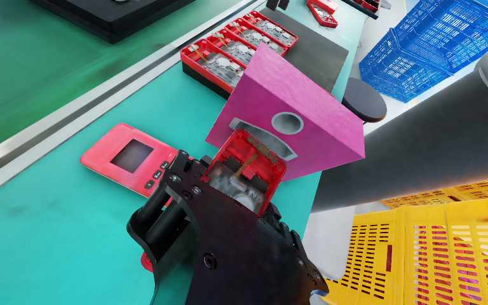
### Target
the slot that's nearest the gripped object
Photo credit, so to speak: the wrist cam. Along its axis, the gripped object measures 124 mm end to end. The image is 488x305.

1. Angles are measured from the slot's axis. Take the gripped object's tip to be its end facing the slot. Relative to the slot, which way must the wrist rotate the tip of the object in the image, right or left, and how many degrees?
Left, 13 degrees
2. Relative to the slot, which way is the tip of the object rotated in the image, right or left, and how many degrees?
Right, 13 degrees
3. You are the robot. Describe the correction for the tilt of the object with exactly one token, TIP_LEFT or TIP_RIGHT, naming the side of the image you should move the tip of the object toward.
TIP_LEFT
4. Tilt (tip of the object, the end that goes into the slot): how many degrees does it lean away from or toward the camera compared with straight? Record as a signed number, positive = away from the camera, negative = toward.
-6°
